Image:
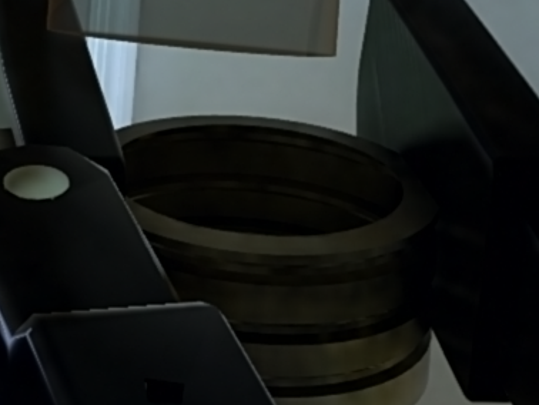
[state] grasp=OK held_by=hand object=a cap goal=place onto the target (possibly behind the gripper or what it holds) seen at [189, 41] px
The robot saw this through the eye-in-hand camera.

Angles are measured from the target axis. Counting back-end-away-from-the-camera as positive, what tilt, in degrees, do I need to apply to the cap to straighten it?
-15 degrees
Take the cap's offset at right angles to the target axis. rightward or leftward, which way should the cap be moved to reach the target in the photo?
leftward
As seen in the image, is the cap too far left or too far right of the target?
Too far right
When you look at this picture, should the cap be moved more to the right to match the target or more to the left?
left
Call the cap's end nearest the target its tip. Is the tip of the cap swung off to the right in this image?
No.
